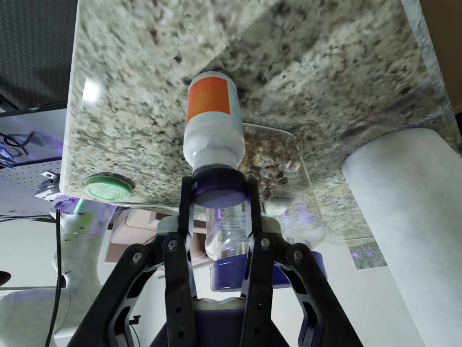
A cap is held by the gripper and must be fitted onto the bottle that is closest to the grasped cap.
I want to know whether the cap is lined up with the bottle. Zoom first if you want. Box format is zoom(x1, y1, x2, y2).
zoom(180, 130, 280, 230)
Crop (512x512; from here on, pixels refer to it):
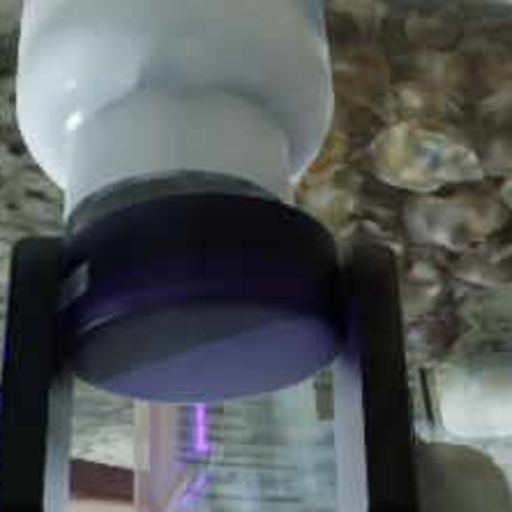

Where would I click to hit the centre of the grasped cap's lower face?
(200, 262)

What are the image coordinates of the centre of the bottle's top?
(180, 239)

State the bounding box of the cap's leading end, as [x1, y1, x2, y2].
[61, 189, 336, 319]

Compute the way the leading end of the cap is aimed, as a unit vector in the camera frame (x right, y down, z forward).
[-0.07, -0.87, 0.50]

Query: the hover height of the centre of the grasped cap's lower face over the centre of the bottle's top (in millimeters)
4.2 mm

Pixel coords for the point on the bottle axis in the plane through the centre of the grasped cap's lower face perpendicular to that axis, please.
(181, 263)

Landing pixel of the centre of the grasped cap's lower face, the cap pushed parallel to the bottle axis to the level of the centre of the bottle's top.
(199, 238)

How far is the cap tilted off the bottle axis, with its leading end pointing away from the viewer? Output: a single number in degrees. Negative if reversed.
-3

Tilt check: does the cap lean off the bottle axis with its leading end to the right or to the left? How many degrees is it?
left, 1°
